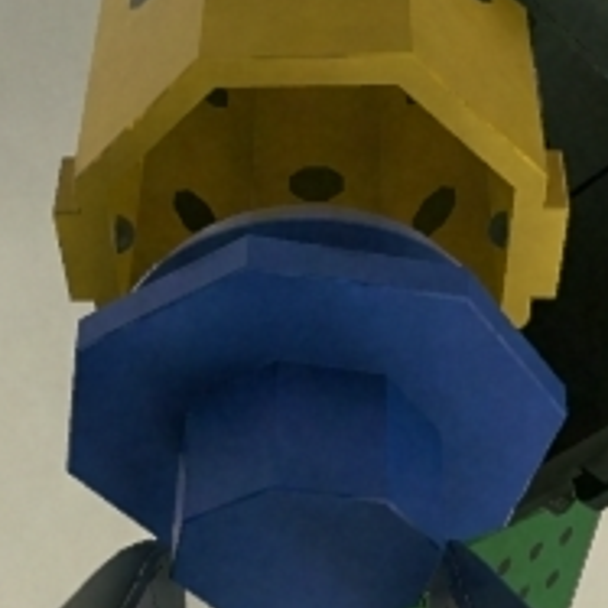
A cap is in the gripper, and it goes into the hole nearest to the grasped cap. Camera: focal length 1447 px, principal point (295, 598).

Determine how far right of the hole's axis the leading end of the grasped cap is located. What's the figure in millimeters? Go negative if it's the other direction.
0.2
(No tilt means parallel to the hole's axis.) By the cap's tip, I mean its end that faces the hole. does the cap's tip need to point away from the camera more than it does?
yes
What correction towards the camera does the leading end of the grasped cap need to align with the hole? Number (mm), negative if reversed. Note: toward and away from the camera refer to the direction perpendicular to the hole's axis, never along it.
5.0
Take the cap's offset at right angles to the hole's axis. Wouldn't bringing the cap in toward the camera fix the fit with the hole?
Yes
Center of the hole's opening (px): (309, 258)
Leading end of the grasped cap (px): (310, 329)
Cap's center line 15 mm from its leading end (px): (307, 446)
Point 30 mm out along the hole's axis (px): (306, 483)
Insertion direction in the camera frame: [0.02, -0.81, 0.58]
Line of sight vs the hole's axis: 41.0 degrees
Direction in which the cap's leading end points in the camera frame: [0.02, -0.86, 0.52]
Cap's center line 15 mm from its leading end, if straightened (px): (308, 438)
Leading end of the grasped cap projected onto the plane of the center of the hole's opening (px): (310, 295)
